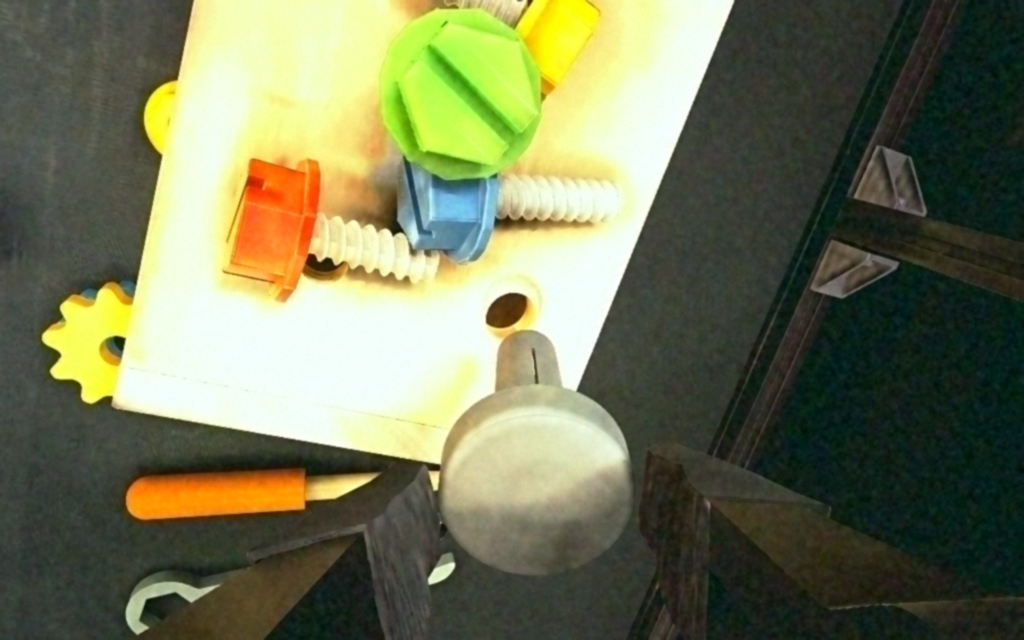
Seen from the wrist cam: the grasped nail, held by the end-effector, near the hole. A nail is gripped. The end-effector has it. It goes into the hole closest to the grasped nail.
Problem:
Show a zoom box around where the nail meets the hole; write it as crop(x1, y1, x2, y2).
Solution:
crop(340, 180, 670, 510)
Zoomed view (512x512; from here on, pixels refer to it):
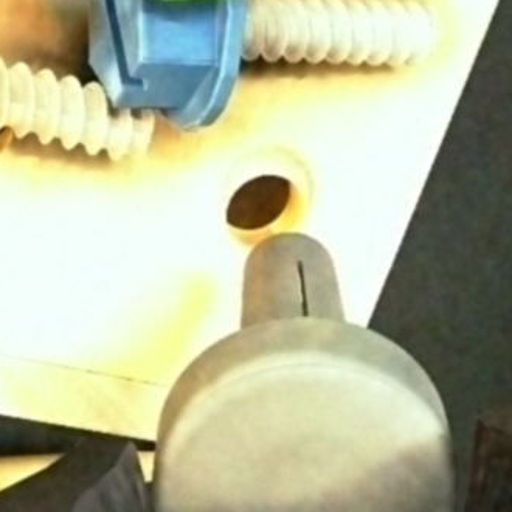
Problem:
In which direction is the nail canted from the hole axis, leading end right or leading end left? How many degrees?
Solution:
13.2° right
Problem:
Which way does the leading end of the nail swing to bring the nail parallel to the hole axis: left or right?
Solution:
left
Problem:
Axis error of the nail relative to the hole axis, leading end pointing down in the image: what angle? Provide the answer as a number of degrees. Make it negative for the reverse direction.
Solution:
-1.0
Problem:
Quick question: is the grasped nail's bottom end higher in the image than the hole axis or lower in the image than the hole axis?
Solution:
higher
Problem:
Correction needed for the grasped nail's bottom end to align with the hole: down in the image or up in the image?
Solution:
down
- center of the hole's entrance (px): [266, 214]
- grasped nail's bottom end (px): [289, 273]
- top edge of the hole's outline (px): [266, 175]
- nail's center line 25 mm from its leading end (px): [295, 355]
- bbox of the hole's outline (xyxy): [226, 174, 305, 252]
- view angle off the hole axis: 25.1°
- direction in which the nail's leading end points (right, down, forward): [-0.01, -0.38, 0.93]
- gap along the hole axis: 36.9 mm
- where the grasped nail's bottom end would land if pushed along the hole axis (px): [236, 193]
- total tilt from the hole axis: 13.3°
